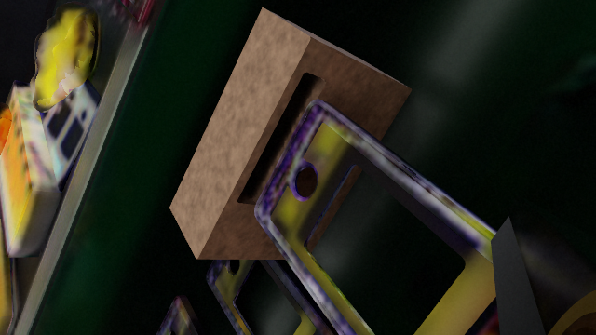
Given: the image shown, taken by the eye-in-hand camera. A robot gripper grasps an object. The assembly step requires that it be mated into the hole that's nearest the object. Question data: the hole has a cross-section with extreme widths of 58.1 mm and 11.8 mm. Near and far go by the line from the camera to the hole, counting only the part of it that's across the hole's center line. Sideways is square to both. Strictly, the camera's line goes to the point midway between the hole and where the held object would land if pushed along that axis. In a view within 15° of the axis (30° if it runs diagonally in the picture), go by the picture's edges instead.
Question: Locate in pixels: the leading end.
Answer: (286, 157)

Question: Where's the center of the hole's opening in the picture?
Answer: (280, 143)

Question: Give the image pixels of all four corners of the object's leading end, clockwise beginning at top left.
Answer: (310, 97), (323, 101), (264, 210), (251, 209)

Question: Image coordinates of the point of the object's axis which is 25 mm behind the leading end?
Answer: (322, 195)

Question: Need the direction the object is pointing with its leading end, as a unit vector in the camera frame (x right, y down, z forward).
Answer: [-0.51, -0.53, 0.68]

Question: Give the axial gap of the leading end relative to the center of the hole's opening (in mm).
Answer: 5.9

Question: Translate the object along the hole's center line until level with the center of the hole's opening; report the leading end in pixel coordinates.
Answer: (278, 149)

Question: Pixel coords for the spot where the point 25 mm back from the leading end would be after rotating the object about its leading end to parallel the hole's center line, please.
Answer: (322, 195)

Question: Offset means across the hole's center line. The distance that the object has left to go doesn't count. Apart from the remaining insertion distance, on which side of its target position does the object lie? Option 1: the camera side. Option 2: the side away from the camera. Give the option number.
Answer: 2

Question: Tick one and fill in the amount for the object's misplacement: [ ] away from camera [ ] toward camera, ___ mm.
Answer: Away from camera, 1.7 mm

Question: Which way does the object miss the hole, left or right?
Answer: left

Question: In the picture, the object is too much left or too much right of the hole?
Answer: Too much left

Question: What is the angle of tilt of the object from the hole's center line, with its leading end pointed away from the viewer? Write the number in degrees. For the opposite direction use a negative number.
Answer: 1

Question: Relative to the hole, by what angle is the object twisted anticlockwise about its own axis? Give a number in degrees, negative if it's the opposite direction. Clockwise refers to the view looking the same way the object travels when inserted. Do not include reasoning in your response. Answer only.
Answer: 1
